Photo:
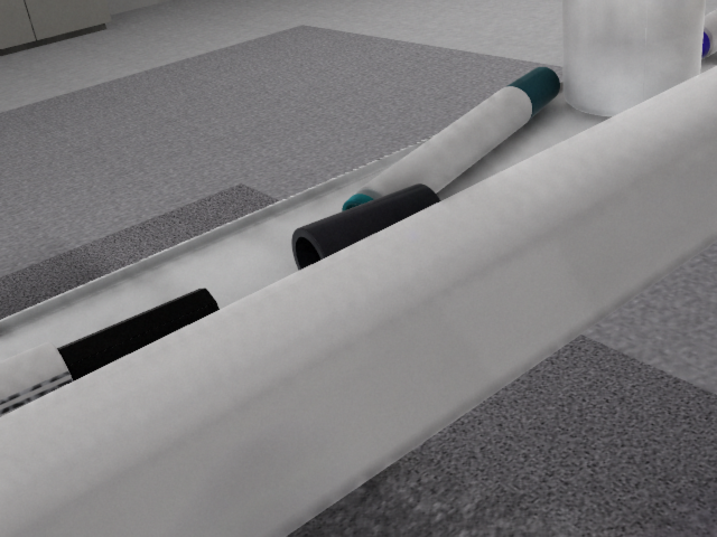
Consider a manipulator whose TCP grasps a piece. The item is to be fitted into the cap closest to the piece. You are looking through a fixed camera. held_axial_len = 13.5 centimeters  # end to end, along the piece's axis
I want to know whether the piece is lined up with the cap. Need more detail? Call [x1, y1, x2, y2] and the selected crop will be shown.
[70, 70, 400, 400]
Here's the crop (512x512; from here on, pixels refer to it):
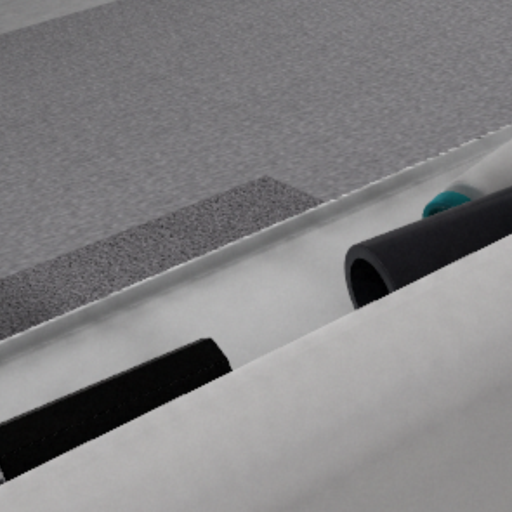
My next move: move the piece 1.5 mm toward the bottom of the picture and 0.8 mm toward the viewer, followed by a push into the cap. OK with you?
Not yet. That move goes the wrong way. Shift the piece 1.5 mm toward the top of the picture and 0.8 mm toward the viewer. Then slide it straight in.
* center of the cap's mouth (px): [375, 298]
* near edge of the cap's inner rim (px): [391, 291]
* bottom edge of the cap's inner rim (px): [392, 339]
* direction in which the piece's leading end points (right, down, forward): [0.81, -0.37, 0.46]
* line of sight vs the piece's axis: 73°
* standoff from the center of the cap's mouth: 30.2 mm
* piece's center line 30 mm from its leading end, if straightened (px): [45, 449]
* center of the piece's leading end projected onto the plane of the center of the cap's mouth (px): [376, 307]
